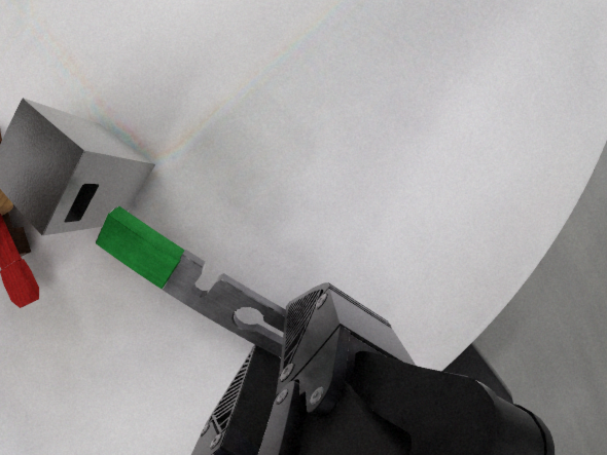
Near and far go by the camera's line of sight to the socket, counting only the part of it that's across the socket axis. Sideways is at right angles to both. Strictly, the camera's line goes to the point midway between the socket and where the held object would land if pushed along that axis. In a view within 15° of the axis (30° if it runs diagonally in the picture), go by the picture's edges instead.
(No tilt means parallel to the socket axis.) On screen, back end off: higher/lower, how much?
Higher, 5°
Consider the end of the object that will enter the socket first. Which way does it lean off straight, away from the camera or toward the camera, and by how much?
Toward the camera, 9°
